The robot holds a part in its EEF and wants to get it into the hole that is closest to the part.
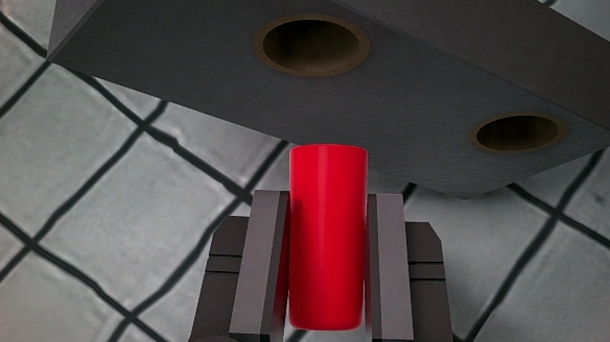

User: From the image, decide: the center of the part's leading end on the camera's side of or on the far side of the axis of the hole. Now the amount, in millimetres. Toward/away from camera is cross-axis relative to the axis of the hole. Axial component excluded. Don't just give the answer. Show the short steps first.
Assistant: Leading end at [328, 150], hole at [311, 47]
Gap along the axis ≈ 14.9 mm
Pushed straight in, it lands at [329, 88]
Its miss has a component of 40.3 px away from the camera
Scale that way ≈ 2.49 px/mm
Offset = 40.3 / 2.49 = 16.2 mm
Final answer: 16.2 mm to the far side
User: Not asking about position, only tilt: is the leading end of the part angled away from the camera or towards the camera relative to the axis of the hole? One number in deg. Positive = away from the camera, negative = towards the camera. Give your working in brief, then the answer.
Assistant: If it were straight, the part would be seen about 65° from end-on
It's seen about 80° from end-on
Its tail end leans 80 - 65 = 15° away from the camera, so its leading end points towards the camera
Final answer: -15
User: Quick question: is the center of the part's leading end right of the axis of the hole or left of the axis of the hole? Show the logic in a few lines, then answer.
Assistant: Leading end at [328, 150], hole at [311, 47]
Gap along the axis ≈ 14.9 mm
Pushed straight in, it lands at [329, 88]
Its miss has a component of 19.1 px right
Scale that way ≈ 4.85 px/mm
Offset = 19.1 / 4.85 = 3.9 mm
Final answer: Right
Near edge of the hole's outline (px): [311, 19]
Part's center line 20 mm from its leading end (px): [326, 246]
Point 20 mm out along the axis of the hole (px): [308, 138]
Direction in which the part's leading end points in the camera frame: [0.02, -0.99, 0.14]
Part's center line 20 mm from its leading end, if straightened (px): [327, 242]
